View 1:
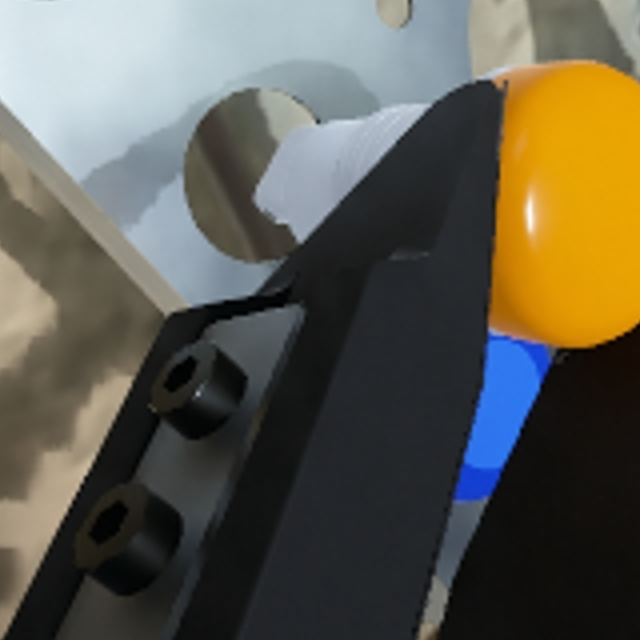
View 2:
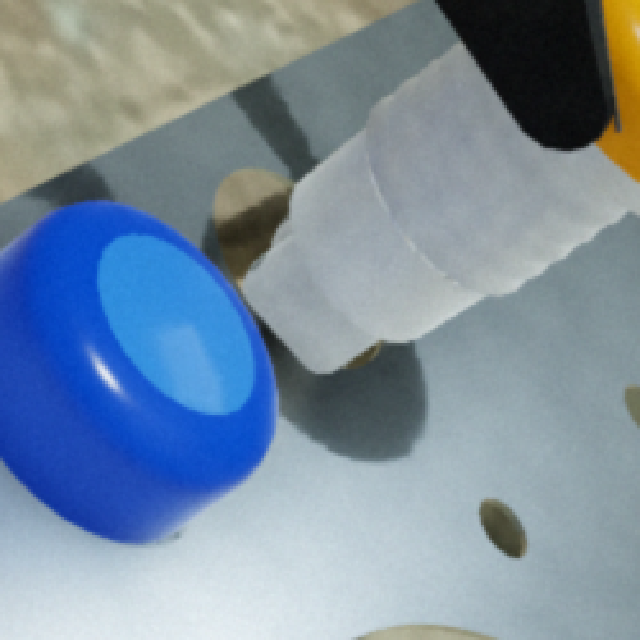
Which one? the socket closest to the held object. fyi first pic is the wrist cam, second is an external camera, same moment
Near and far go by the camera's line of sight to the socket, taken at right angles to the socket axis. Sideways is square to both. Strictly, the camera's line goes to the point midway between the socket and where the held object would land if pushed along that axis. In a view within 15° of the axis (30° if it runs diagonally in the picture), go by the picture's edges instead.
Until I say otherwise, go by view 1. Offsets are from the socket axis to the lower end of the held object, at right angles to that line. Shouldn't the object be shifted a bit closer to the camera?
Yes
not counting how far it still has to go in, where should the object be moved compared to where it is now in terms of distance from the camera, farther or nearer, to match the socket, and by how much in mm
nearer, 6 mm
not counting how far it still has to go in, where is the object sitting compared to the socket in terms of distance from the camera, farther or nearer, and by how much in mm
farther, 6 mm
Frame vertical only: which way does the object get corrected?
Toward the top
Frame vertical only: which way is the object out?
Toward the bottom
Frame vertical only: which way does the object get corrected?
Toward the top
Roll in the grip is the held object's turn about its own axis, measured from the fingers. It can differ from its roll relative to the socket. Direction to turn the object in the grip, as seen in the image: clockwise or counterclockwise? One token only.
clockwise
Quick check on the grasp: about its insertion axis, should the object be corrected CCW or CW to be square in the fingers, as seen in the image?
CW
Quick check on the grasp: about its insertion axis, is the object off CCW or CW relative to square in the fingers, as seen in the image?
CCW
